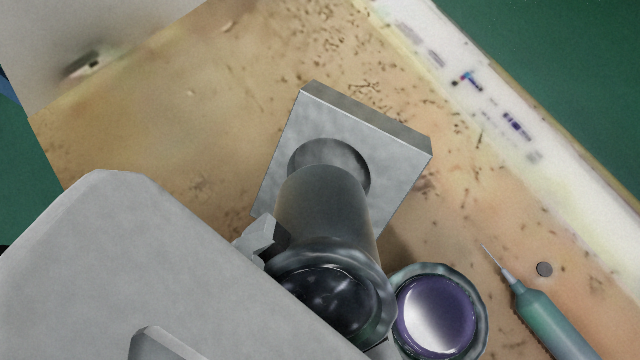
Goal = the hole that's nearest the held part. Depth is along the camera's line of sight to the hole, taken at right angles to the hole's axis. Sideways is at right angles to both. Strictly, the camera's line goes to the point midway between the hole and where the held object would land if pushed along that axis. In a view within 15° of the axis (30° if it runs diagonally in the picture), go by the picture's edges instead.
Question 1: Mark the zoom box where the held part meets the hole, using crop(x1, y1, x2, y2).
crop(120, 70, 410, 360)
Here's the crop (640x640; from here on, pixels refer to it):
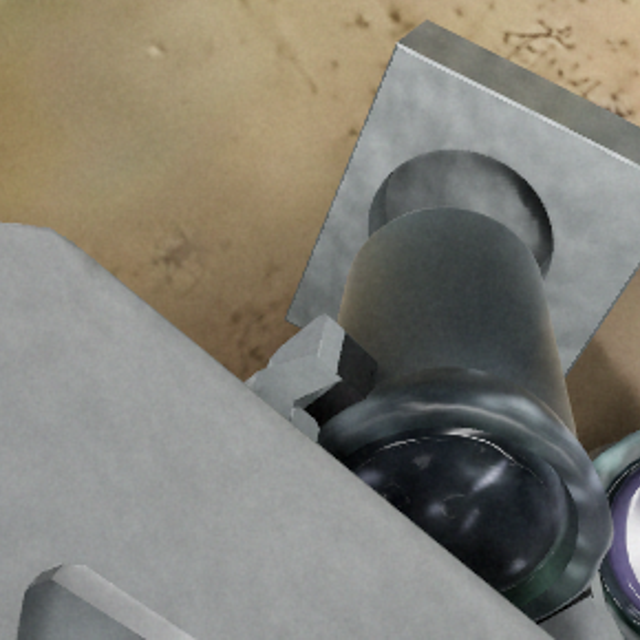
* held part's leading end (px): (444, 291)
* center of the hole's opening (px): (458, 239)
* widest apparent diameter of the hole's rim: 189 px
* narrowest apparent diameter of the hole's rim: 167 px
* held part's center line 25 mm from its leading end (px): (444, 336)
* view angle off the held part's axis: 30°
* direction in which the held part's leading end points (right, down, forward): [0.01, -0.45, 0.90]
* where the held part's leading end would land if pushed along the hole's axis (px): (455, 266)
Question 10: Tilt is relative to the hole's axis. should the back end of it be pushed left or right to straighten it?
left
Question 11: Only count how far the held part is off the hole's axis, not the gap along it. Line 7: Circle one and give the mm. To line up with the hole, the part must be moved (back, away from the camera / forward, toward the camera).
Forward, toward the camera, 9 mm
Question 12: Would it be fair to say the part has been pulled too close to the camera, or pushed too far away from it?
pushed
